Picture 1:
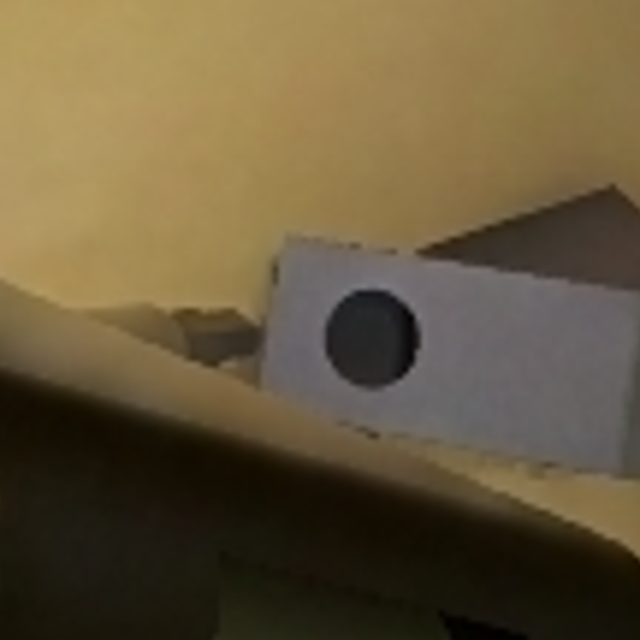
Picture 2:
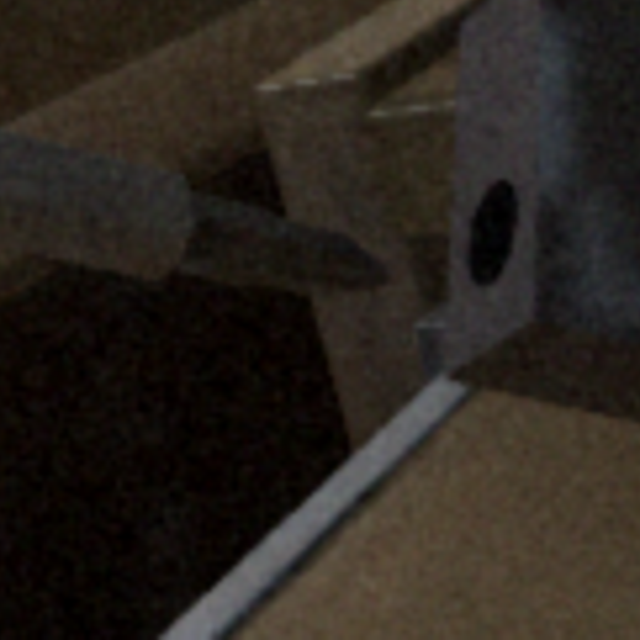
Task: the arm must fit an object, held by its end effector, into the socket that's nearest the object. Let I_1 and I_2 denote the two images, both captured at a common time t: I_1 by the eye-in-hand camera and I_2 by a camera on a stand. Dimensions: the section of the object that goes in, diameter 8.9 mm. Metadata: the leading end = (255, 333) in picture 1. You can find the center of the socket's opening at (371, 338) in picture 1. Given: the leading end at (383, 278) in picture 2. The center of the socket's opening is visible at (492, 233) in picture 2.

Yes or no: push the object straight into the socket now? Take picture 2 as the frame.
No. Swing the object's rear end 9° away from the viewer, pivoting on its leading end. Move the object 6 mm toward the top of the picture and 4 mm away from the viewer. Then guide it straight in.
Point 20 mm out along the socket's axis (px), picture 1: (294, 325)
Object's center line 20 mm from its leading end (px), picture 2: (186, 231)
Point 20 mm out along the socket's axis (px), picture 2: (294, 184)
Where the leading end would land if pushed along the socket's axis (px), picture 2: (497, 305)
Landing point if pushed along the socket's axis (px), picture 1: (299, 340)
